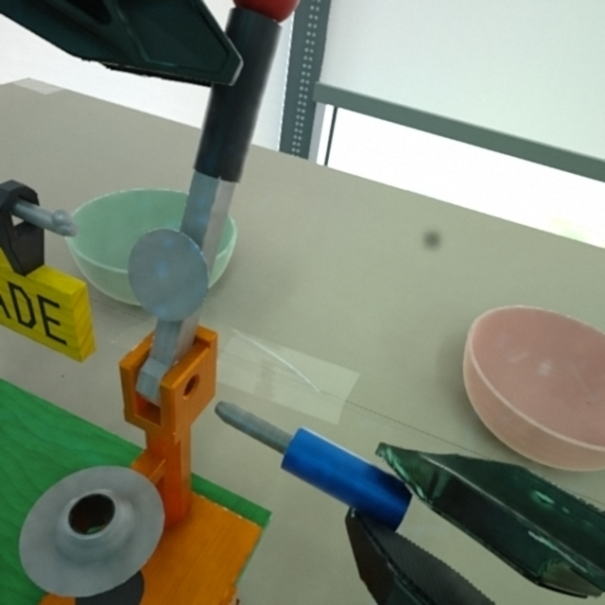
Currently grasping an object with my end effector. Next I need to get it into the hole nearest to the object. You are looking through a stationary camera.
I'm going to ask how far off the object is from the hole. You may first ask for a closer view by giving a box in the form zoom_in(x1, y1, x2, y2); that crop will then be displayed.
zoom_in(160, 320, 360, 520)
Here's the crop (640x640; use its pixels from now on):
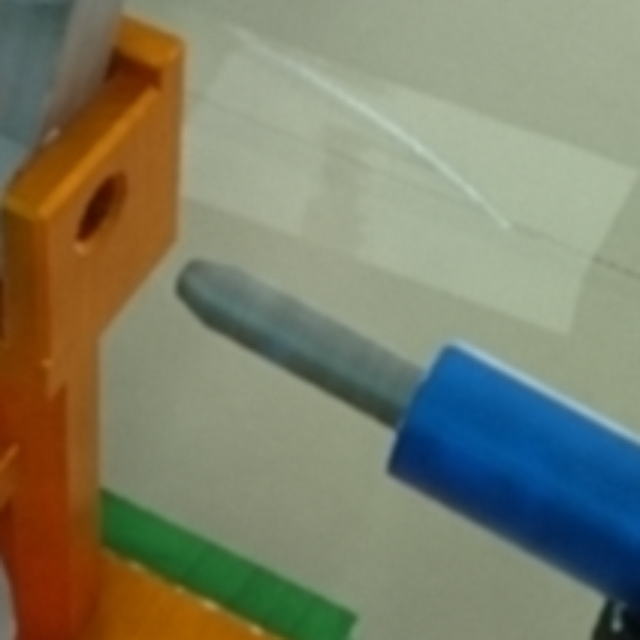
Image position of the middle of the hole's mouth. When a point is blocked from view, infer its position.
[101, 211]
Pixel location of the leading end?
[184, 275]
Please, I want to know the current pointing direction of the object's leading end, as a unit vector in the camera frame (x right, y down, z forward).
[-0.88, -0.41, 0.24]
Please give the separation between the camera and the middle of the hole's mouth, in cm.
15.0 cm
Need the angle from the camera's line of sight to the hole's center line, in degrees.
69°
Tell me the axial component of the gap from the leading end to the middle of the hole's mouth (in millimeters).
9 mm
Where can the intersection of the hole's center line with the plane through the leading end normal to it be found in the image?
[187, 252]
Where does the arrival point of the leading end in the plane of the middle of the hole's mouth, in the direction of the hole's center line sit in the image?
[98, 235]
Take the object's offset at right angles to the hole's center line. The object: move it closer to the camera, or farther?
Closer
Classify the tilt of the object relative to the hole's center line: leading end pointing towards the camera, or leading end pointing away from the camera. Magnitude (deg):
0°
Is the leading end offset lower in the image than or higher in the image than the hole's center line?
lower
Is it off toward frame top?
No
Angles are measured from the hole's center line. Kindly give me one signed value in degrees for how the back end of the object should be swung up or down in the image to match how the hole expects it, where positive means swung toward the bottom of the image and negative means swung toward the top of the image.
-3°
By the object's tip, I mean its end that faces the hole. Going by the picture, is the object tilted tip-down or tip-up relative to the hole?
tip-up
